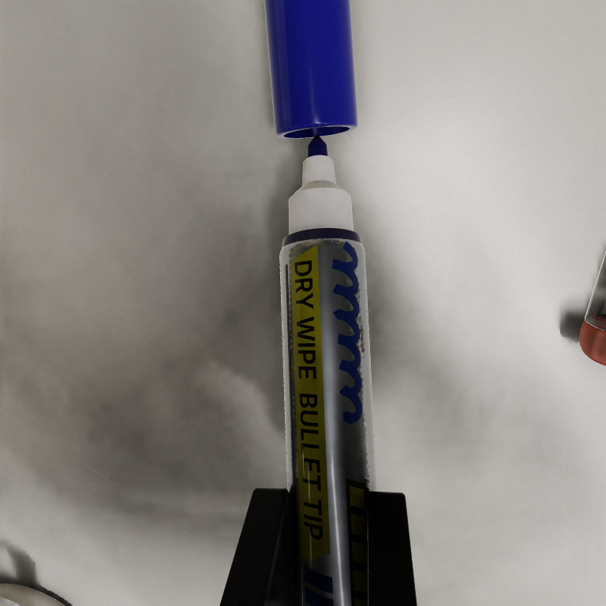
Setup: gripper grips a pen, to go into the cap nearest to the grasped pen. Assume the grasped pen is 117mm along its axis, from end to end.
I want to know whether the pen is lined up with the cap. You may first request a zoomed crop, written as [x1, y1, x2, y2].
[220, 90, 370, 240]
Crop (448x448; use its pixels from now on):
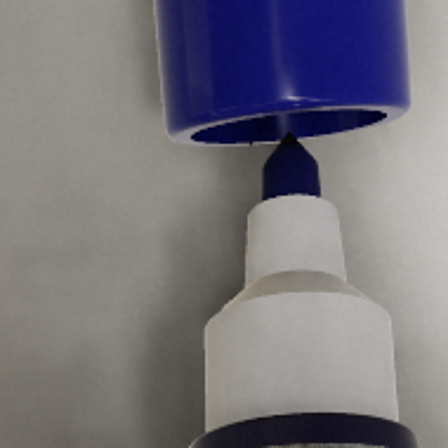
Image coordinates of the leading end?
(288, 131)
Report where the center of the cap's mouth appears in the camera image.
(288, 127)
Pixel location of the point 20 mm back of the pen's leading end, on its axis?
(299, 379)
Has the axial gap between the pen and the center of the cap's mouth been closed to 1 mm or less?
Yes
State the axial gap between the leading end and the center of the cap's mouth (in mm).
0.2 mm
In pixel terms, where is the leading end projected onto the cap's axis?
(288, 130)
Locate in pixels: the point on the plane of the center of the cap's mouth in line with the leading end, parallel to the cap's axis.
(288, 127)
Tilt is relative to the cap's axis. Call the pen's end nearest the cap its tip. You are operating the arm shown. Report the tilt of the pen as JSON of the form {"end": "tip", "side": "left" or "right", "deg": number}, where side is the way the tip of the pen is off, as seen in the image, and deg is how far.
{"end": "tip", "side": "right", "deg": 1.8}
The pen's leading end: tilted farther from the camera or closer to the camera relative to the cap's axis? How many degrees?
Farther, 23.4°
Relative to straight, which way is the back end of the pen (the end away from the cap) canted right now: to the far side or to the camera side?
Camera side
